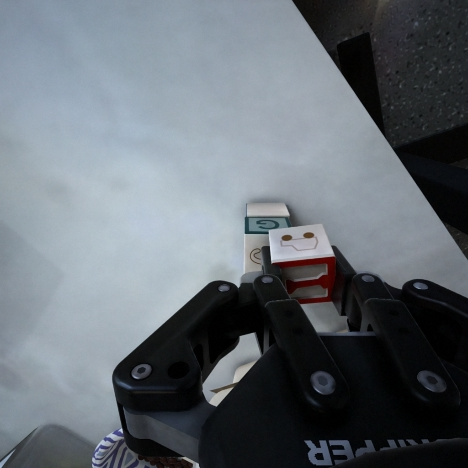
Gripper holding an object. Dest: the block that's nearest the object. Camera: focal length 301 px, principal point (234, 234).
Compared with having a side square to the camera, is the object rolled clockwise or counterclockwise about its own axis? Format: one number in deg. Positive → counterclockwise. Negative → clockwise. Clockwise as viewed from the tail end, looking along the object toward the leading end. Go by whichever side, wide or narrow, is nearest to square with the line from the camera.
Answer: -6

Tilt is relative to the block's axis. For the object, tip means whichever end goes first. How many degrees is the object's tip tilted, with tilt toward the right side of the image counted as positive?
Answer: 4°

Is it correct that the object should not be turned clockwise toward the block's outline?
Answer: No

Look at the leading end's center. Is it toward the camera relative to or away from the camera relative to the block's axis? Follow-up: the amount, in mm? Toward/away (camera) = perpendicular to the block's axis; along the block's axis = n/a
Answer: toward, 3.0 mm

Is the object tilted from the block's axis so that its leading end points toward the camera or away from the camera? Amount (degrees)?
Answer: toward, 10°

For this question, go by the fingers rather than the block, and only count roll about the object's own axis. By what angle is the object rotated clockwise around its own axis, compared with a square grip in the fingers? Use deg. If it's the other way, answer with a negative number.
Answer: -9

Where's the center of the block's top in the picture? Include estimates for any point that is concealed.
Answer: (268, 256)

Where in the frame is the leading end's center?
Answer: (296, 247)

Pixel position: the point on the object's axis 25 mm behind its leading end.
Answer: (303, 276)

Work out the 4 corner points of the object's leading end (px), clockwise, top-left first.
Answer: (268, 229), (322, 222), (323, 264), (273, 269)

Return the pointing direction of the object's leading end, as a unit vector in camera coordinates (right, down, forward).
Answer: [0.05, -0.55, 0.83]

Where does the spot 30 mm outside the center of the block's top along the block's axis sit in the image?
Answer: (272, 282)

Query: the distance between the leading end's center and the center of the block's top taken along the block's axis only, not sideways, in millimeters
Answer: 3.6 mm

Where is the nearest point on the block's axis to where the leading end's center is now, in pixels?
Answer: (269, 259)

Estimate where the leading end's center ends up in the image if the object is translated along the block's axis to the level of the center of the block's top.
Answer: (295, 244)

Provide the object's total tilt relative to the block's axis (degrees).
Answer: 11°
